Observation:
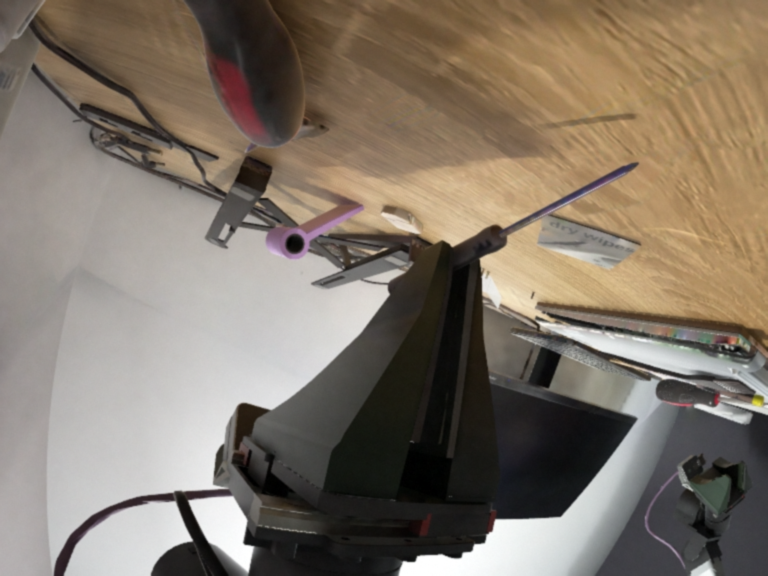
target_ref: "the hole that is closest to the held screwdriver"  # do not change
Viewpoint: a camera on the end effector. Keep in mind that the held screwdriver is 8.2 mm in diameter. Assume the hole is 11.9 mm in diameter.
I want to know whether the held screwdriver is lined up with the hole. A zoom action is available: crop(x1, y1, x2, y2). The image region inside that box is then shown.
crop(240, 140, 450, 350)
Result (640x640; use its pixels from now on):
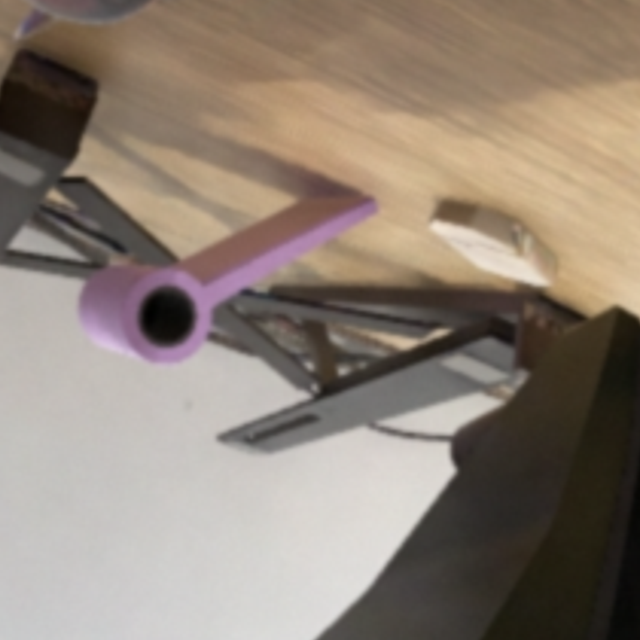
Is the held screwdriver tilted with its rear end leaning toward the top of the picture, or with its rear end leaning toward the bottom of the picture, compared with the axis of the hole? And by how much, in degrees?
Can't tell exactly from this view: somewhere between 44 deg up and 16 deg down. I'd look again from closer, or from another side.
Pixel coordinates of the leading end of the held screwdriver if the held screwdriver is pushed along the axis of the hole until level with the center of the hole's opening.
(163, 359)
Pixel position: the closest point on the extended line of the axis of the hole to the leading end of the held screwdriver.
(481, 382)
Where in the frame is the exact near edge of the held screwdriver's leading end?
(446, 449)
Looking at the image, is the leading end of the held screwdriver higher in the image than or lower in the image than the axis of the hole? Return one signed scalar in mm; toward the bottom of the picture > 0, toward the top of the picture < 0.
9.7
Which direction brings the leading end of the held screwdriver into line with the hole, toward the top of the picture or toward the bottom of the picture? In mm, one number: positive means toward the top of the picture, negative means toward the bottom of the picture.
9.7
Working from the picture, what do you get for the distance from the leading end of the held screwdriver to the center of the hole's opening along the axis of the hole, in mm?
127.3
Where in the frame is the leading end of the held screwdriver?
(472, 455)
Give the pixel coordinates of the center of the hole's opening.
(167, 316)
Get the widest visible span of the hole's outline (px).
52
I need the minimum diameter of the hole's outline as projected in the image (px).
48
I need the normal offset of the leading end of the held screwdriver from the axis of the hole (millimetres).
9.8
